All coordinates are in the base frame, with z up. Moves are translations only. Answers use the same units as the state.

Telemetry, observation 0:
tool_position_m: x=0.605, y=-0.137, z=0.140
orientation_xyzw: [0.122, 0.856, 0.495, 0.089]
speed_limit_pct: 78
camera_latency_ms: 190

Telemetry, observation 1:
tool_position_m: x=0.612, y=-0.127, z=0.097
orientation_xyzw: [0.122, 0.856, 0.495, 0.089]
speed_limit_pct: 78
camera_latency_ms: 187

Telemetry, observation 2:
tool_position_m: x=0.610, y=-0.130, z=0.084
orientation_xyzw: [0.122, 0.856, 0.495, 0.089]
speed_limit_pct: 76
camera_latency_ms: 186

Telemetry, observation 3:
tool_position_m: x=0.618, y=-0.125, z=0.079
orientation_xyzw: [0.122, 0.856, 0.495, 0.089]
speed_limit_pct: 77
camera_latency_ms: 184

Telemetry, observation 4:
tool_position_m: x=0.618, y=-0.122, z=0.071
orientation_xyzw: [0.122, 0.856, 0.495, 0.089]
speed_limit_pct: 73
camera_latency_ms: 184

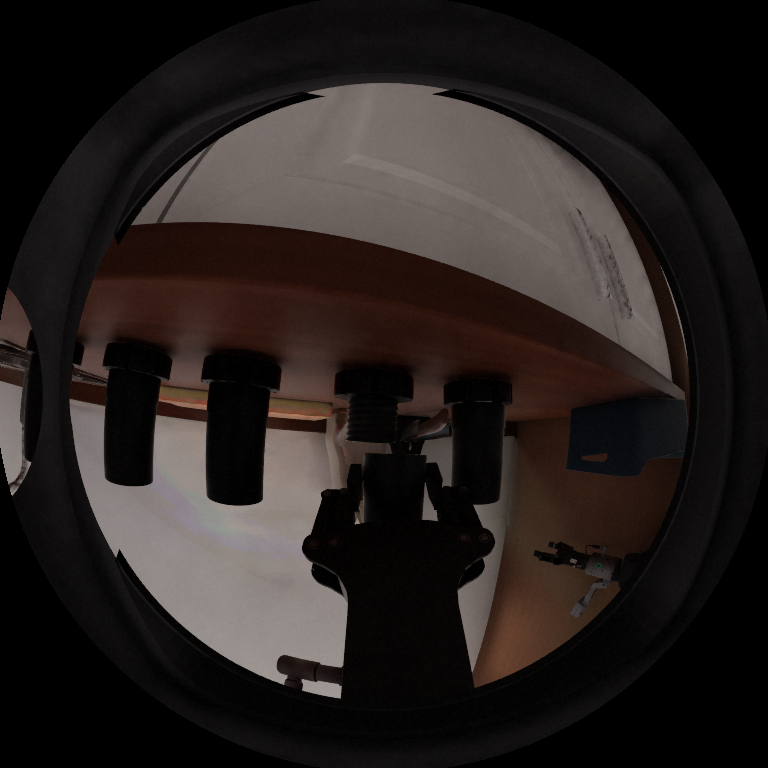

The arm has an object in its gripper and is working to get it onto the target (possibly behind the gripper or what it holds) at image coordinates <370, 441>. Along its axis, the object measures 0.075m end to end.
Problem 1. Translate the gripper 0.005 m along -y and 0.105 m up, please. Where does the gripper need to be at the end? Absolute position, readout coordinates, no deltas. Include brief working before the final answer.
Now at x=0.618, y=-0.122, z=0.071
Move by x=0.000, y=-0.005, z=0.105
x: 0.618 + 0.000 = 0.618
y: -0.122 - 0.005 = -0.127
z: 0.071 + 0.105 = 0.176
So: x=0.618, y=-0.127, z=0.176
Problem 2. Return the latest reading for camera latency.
184 ms
